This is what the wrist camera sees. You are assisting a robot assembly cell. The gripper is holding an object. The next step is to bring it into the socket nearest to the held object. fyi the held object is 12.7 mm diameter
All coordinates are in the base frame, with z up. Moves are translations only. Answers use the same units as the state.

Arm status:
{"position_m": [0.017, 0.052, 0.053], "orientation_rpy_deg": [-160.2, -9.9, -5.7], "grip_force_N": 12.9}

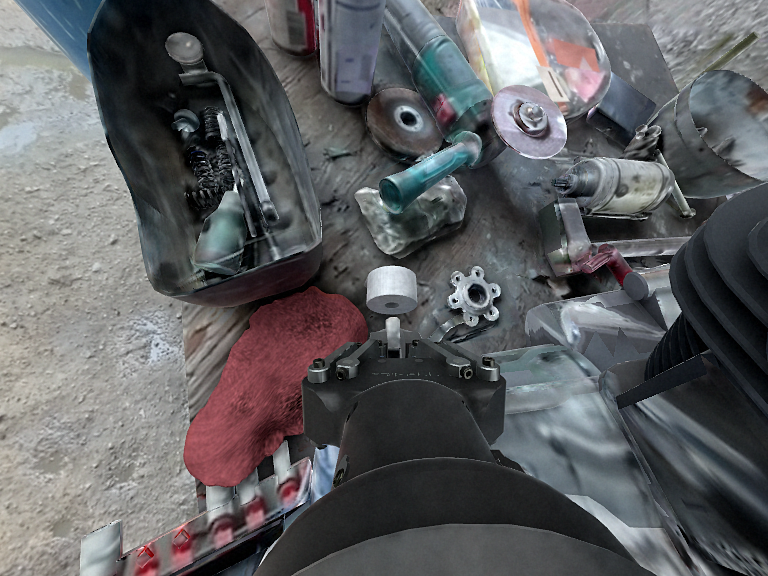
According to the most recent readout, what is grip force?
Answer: 12.9 N
